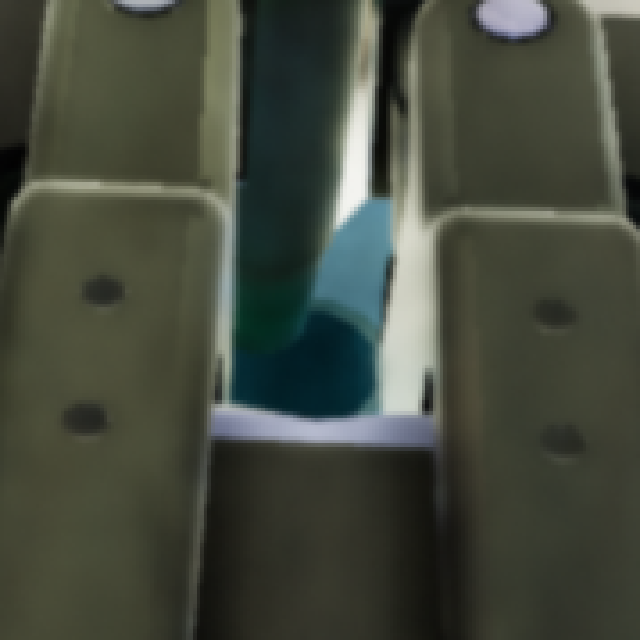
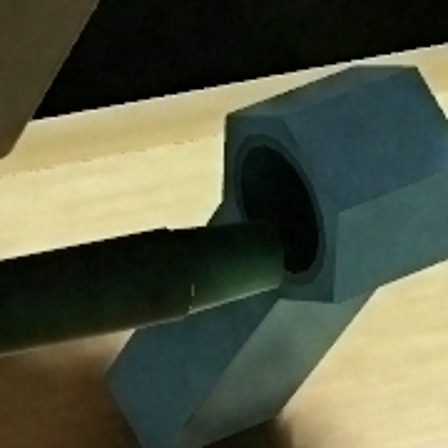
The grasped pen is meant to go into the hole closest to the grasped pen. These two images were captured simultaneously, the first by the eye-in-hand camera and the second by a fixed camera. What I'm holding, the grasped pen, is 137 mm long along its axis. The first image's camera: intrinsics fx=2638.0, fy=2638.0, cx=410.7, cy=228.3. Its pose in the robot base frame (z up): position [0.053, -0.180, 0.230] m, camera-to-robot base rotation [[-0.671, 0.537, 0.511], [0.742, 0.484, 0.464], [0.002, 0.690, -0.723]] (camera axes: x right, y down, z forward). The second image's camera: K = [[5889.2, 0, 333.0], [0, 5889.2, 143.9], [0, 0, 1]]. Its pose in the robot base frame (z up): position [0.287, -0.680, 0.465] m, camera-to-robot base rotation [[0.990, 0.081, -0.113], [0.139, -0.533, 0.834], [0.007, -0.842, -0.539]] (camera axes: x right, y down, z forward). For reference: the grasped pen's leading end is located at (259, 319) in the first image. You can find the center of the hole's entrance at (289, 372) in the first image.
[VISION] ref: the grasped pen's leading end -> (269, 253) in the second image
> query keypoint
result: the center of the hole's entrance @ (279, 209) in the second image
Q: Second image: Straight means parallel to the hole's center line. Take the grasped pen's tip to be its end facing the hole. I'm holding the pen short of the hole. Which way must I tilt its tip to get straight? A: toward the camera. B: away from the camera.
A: B

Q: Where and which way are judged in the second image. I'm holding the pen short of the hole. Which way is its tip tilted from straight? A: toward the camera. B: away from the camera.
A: A

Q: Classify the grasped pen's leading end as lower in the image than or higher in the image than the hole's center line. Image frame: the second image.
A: Lower
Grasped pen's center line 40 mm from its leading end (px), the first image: (294, 19)
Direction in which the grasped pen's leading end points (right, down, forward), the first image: [-0.12, 0.66, 0.74]
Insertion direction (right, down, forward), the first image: [0.03, 0.72, 0.69]
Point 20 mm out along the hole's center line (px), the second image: (148, 260)
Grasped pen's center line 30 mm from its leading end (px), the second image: (54, 297)
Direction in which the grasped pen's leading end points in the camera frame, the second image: [0.88, -0.17, 0.43]
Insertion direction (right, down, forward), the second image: [0.81, -0.31, 0.50]
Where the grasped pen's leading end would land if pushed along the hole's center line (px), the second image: (291, 244)
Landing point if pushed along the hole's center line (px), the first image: (262, 344)

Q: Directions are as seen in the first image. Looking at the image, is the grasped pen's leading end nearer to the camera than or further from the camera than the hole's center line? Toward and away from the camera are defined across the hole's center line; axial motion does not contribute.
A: Further

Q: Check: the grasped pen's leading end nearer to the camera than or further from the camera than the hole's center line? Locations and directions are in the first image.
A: Further
